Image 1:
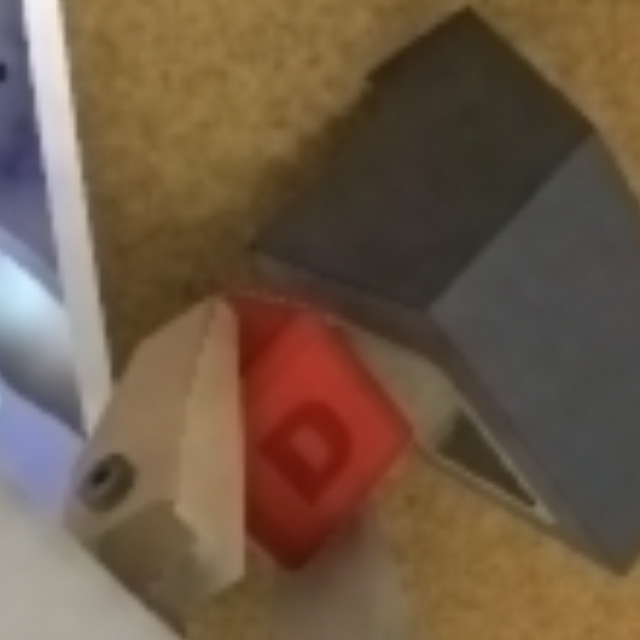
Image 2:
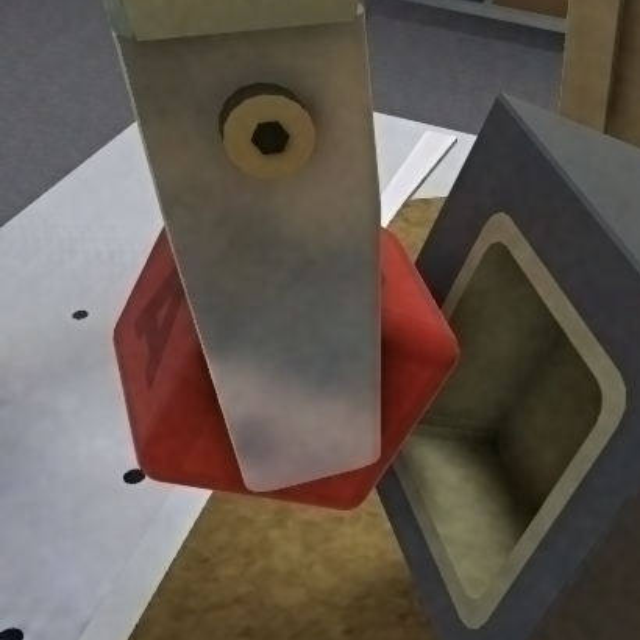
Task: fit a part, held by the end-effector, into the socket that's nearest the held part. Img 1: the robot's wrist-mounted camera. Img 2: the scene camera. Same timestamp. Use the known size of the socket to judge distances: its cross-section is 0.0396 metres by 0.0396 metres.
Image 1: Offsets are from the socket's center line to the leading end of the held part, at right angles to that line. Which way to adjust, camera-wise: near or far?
Far.
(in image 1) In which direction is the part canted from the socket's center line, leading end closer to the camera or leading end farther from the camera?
Farther
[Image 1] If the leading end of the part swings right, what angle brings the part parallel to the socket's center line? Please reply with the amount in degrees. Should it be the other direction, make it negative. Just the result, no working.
3
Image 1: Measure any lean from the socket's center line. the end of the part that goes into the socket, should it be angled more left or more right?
right
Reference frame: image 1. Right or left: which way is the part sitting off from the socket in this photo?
left
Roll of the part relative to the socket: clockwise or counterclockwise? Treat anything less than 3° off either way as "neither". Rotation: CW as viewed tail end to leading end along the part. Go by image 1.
neither
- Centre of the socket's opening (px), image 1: (429, 413)
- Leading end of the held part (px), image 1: (323, 355)
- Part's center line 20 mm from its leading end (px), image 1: (250, 436)
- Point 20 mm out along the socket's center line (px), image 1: (355, 492)
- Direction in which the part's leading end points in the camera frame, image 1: [0.66, -0.71, 0.25]
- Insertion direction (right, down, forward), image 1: [0.70, -0.70, 0.15]
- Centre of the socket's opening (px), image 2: (484, 416)
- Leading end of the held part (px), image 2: (382, 371)
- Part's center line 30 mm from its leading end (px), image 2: (195, 319)
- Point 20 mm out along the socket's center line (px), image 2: (359, 398)
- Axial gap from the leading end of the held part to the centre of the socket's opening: 6.4 mm
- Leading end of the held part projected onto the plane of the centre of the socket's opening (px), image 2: (417, 377)
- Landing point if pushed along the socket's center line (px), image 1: (347, 330)
